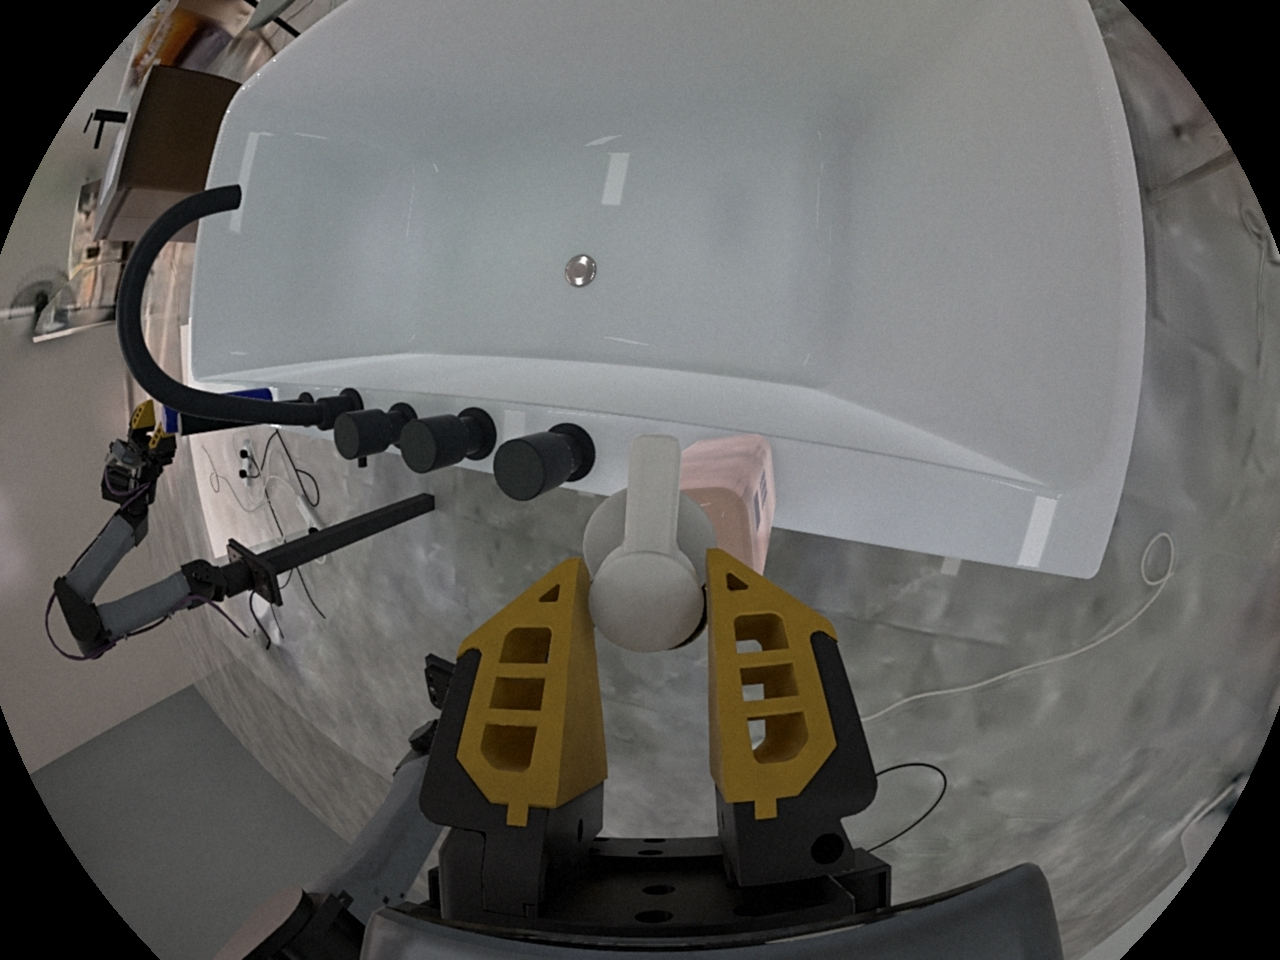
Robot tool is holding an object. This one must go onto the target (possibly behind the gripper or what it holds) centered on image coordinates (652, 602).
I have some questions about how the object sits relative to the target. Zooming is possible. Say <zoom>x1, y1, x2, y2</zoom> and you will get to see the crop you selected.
<zoom>420, 320, 850, 750</zoom>
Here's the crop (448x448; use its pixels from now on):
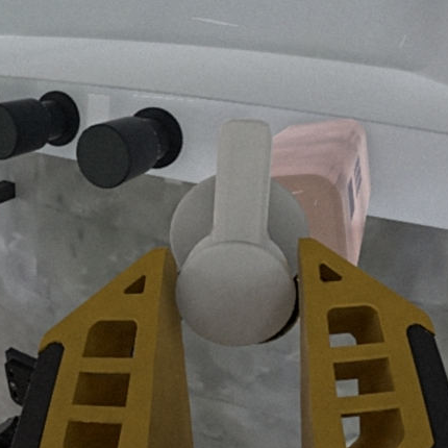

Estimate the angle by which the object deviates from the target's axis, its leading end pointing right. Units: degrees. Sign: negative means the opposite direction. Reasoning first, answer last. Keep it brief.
Leading end at [239, 237]
30 mm back along its center line: [236, 282]
If it were straight, that would be at [203, 279]
The difference has a component of 31.9 px right
At about 3.9 px/mm, that's 31.9 / 3.9 = 8.2 mm
Its tail end leans asin(8.2 / 30) = 16° that way, so its leading end points left
Final answer: -16

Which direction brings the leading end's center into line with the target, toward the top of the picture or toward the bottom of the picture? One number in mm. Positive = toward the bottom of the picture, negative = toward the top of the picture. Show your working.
Leading end at [239, 237], target at [242, 294]
Gap along the axis ≈ 8.0 mm
Pushed straight on, it lands at [247, 229]
Its miss has a component of 65.4 px toward the top of the picture
Scale that way ≈ 2.8 px/mm
Offset = 65.4 / 2.8 = 23.4 mm
Final answer: 23.4

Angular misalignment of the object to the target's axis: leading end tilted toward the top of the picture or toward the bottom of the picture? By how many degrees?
0 deg

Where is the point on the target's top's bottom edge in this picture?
[241, 344]

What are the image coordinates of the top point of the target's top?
[243, 236]

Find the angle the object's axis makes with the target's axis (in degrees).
16 deg
